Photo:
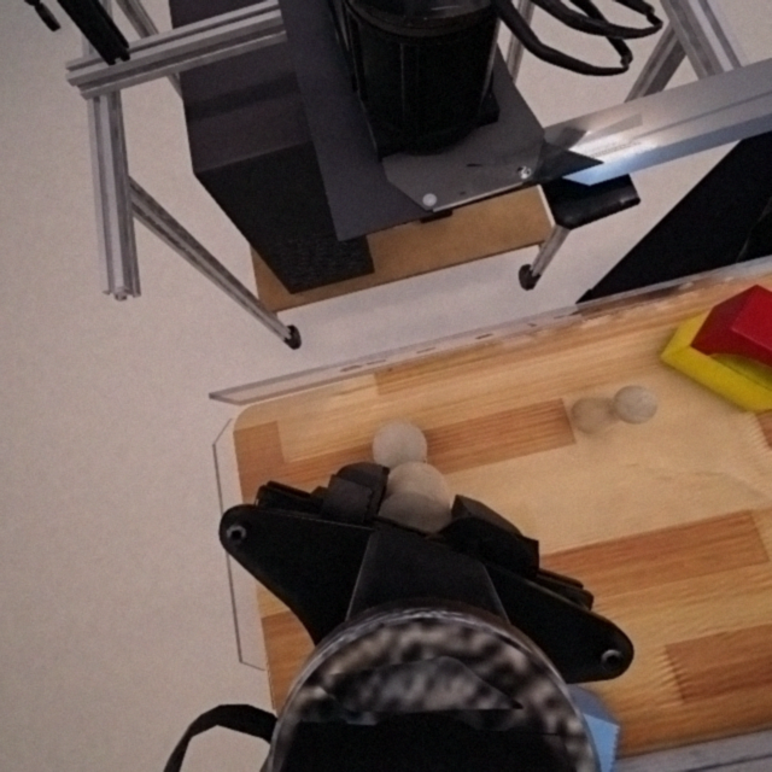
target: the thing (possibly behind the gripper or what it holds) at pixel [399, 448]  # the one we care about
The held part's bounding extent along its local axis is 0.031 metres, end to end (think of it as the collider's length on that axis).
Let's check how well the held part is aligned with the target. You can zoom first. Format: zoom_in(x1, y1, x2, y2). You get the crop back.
zoom_in(320, 380, 550, 610)
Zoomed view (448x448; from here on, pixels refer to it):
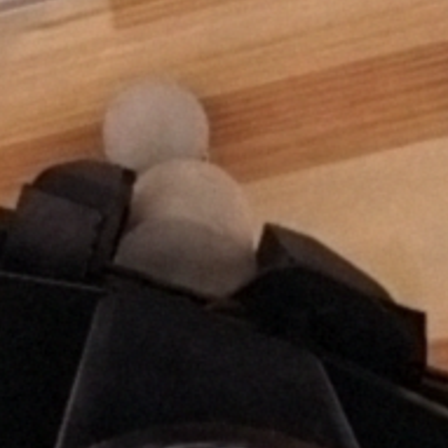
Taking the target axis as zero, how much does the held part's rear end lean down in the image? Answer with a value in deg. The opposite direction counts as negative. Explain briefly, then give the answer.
Leading end at (187, 216)
20 mm back along its center line: (183, 259)
If it were straight, that would be at (185, 224)
The difference has a component of 35.5 px down in the image
At about 5.1 px/mm, that's 35.5 / 5.1 = 7.0 mm
Its rear end leans asin(7.0 / 20) = 20° that way, so its leading end points up in the image
Answer: +20
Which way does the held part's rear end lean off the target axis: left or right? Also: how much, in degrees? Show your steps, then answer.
Leading end at (187, 216)
20 mm back along its center line: (183, 259)
If it were straight, that would be at (185, 224)
The difference has a component of 2.6 px left
At about 4.91 px/mm, that's 2.6 / 4.91 = 0.5 mm
Its rear end leans asin(0.5 / 20) = 1° that way, so its leading end points right
Answer: 1° left
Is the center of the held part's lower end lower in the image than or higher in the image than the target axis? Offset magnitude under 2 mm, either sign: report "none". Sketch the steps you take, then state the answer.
Leading end at (187, 216), target at (155, 132)
Gap along the axis ≈ 22.5 mm
Pushed straight on, it lands at (188, 208)
Its miss has a component of 75.5 px down in the image
Scale that way ≈ 3.87 px/mm
Offset = 75.5 / 3.87 = 19.5 mm
Answer: lower
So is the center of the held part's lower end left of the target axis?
no
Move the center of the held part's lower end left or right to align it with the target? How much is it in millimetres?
8.6 mm left
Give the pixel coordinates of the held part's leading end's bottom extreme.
(189, 273)
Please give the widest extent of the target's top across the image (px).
108
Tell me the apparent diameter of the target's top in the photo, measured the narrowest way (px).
106
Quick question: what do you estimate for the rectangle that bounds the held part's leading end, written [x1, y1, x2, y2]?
[125, 157, 250, 273]
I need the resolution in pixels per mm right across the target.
3.7
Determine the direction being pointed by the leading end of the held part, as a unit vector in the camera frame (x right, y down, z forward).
[0.12, -0.17, 0.98]
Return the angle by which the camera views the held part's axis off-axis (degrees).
25
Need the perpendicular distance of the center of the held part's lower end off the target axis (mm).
21.3
